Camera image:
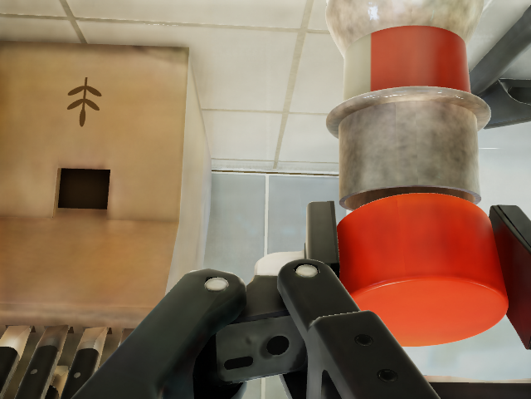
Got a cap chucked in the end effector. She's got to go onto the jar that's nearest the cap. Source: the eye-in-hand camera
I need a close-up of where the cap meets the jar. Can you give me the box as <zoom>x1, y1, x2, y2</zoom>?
<zoom>291, 150, 531, 390</zoom>
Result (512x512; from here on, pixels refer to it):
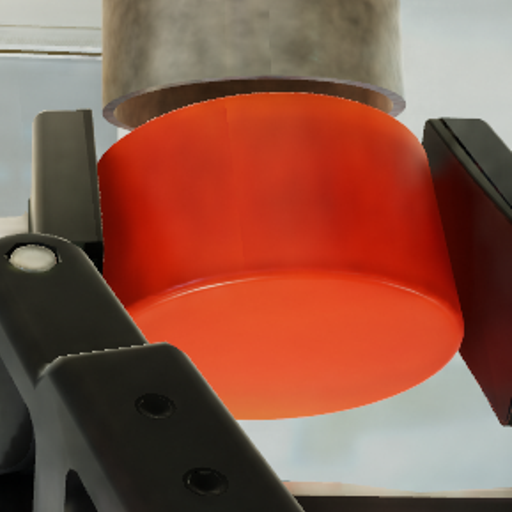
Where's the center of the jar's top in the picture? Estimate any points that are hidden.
(250, 112)
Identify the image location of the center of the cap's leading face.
(253, 185)
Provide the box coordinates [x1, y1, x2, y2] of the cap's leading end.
[86, 90, 427, 263]
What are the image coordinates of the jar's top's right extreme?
(407, 108)
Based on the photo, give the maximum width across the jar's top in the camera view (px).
304 px
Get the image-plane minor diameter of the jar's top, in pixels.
66 px
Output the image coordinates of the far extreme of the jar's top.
(251, 142)
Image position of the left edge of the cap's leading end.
(87, 199)
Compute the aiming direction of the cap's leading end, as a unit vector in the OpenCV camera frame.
[0.02, -0.82, 0.57]
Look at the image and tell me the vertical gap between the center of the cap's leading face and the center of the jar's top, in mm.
9 mm
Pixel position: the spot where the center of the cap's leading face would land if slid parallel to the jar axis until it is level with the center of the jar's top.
(251, 117)
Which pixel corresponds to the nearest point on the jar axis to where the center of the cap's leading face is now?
(252, 182)
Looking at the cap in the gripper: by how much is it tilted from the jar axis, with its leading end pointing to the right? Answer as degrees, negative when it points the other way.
-5
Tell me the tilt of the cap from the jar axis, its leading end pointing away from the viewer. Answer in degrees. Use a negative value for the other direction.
21
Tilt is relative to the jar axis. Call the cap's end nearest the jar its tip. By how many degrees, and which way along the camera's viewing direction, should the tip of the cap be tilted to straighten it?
21° toward the camera
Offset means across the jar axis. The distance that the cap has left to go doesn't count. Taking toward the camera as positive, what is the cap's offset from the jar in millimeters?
-3 mm
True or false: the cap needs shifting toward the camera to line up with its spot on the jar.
True
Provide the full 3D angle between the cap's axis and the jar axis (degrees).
21°
